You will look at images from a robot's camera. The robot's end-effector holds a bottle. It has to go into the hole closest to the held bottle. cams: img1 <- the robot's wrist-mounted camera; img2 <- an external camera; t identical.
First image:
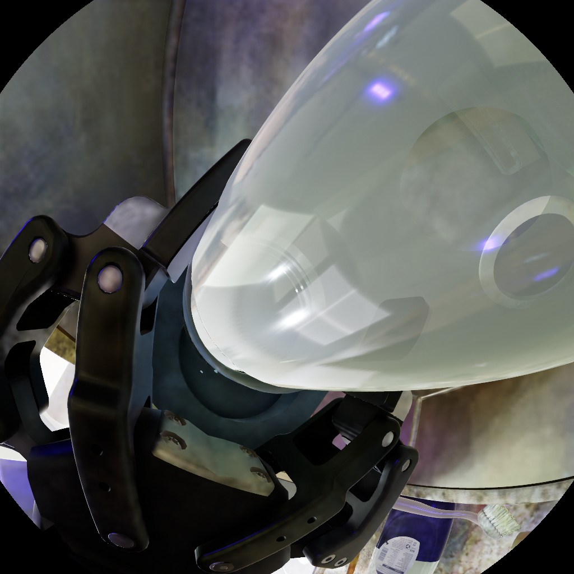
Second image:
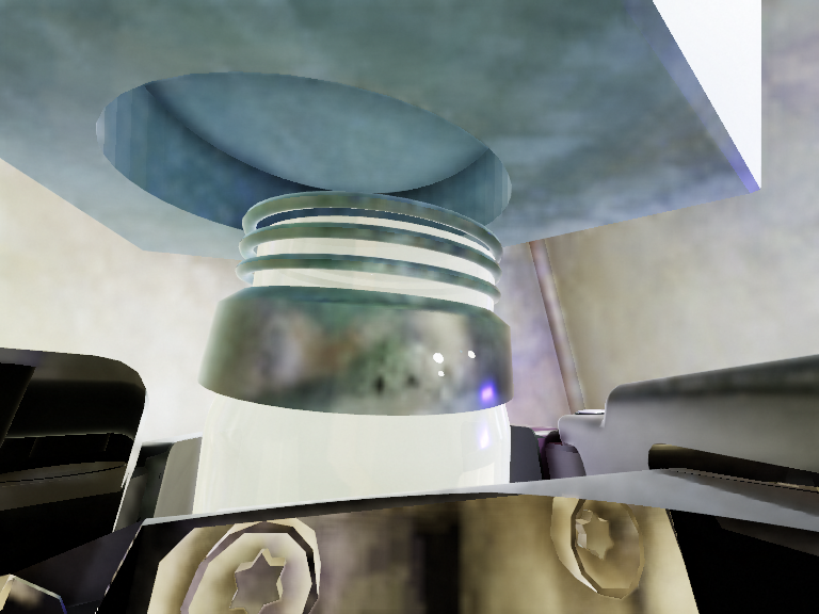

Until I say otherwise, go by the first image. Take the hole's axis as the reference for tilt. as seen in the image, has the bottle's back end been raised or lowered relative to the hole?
it's been lowered.
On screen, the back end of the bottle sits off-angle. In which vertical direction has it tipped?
Down
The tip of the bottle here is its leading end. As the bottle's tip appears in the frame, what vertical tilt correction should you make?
Tip tilted down
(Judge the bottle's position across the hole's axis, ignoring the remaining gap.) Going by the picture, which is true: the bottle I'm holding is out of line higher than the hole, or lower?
higher
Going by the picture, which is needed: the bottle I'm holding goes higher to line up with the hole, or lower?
lower
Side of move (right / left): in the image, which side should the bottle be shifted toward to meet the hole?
Right
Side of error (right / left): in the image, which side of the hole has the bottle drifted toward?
Left
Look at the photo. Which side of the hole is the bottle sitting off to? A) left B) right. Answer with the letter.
A
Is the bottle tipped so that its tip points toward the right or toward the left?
Its tip points toward the left.
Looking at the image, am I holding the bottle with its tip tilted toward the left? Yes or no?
Yes
